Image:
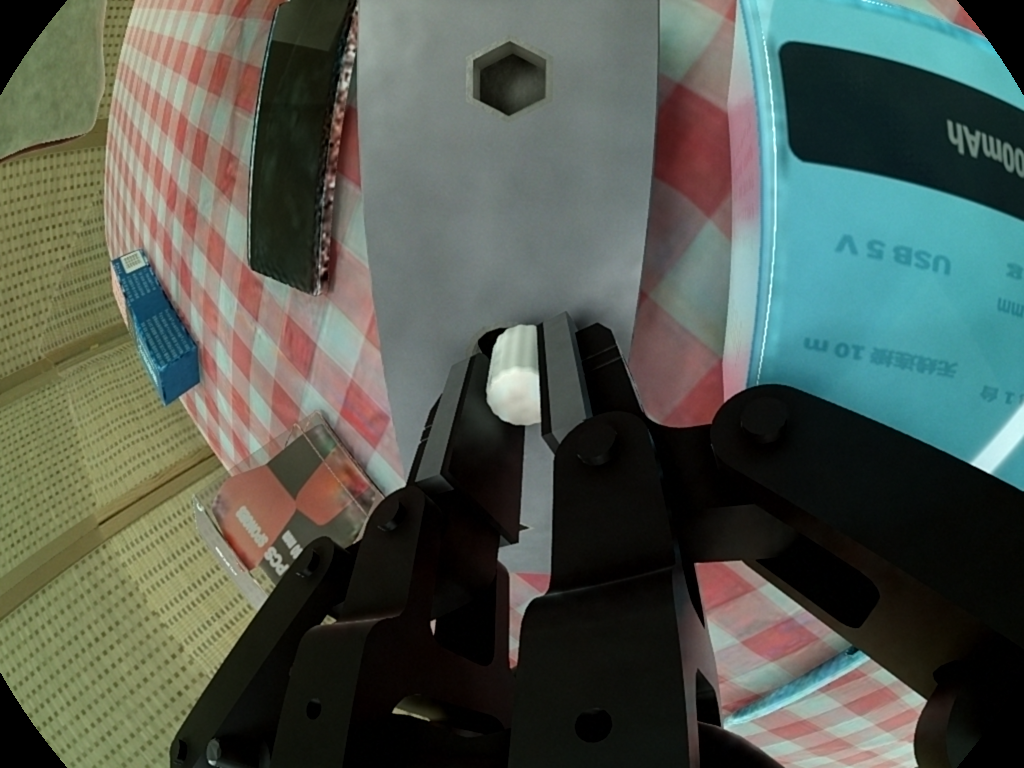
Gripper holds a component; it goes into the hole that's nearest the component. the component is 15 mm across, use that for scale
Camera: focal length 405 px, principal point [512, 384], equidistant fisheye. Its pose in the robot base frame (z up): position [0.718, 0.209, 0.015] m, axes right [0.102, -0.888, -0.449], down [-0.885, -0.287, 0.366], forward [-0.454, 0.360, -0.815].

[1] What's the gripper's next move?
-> Tilt the component's tail end 3 degrees towards the camera, pivoting on its leading end. Move the component 4.4 mm left and 3.9 mm away from the camera. Then slide it straight in.
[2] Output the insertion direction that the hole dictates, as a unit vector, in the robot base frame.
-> [0.09, 0.41, -0.91]
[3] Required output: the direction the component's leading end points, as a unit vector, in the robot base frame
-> [0.14, 0.40, -0.90]
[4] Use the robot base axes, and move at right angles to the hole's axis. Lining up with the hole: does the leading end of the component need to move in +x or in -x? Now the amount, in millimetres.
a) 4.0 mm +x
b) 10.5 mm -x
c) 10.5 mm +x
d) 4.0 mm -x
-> d
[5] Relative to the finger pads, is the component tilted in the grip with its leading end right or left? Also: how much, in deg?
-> Right, 1 degree
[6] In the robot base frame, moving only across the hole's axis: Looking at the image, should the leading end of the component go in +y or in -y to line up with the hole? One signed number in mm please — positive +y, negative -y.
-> 4.1
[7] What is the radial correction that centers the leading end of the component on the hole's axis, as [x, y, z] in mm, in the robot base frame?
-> [-4.0, 4.1, 1.5]
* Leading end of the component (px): [525, 351]
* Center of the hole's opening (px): [506, 359]
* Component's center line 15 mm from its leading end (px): [523, 389]
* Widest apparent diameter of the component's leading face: 64 px
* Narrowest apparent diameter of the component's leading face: 55 px
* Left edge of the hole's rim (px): [471, 356]
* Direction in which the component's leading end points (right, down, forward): [0.06, -0.57, 0.82]
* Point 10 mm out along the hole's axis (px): [503, 380]
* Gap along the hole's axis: 2.6 mm
